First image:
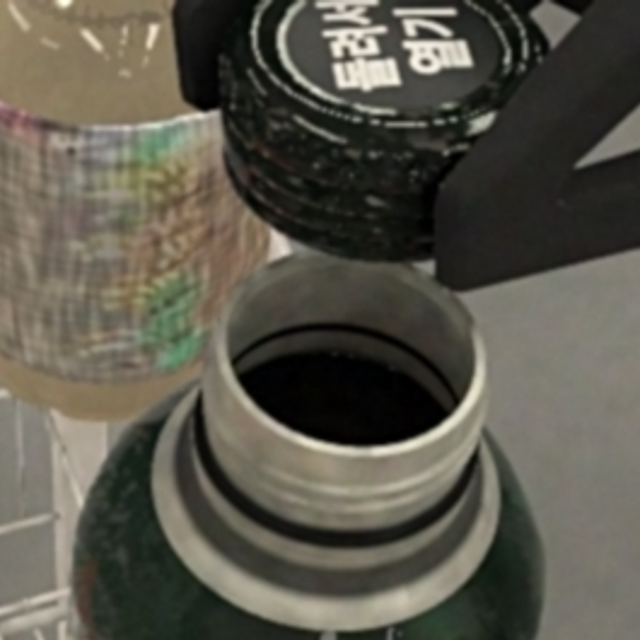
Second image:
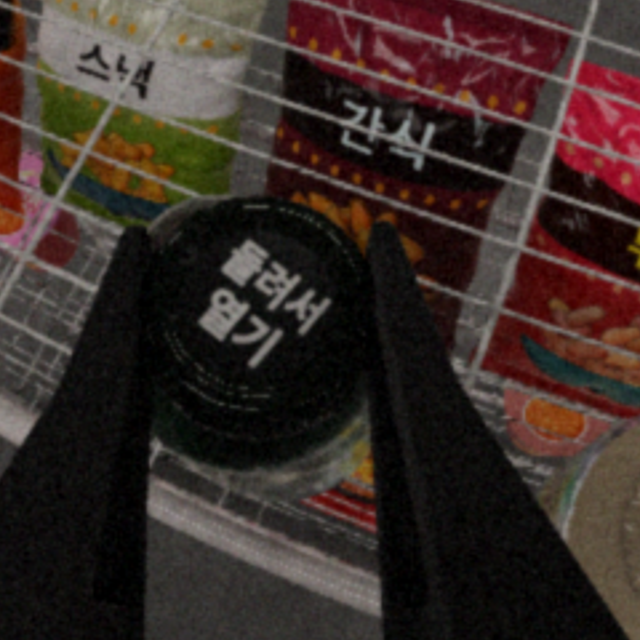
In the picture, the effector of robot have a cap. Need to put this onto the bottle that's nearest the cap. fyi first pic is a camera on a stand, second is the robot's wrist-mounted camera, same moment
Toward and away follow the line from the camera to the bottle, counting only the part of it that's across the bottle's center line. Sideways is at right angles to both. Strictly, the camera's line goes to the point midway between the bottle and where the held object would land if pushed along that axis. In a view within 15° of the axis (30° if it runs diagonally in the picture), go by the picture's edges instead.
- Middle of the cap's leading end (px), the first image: (385, 158)
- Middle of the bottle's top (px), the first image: (353, 346)
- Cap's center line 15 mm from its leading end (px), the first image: (391, 50)
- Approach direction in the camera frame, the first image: [-0.19, 0.58, 0.79]
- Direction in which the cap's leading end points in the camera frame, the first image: [-0.09, 0.66, 0.74]
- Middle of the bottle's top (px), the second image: (210, 269)
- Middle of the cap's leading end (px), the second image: (258, 330)
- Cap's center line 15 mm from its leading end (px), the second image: (257, 305)
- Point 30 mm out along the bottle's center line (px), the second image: (175, 206)
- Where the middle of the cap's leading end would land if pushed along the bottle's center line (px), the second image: (267, 347)
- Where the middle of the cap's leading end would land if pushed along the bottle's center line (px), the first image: (371, 231)

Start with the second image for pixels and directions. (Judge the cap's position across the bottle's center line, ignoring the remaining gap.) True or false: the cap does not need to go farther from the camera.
False

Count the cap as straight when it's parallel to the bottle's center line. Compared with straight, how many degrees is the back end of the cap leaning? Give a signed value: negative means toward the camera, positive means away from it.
-4°

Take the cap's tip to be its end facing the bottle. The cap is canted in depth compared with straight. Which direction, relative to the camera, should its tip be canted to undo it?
Toward the camera

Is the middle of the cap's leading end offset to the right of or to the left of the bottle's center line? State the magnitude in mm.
Right, 2 mm

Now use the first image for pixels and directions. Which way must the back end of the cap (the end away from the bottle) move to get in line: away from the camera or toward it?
Toward it

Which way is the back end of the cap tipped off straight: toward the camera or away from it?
The back end is tipped away from the camera.
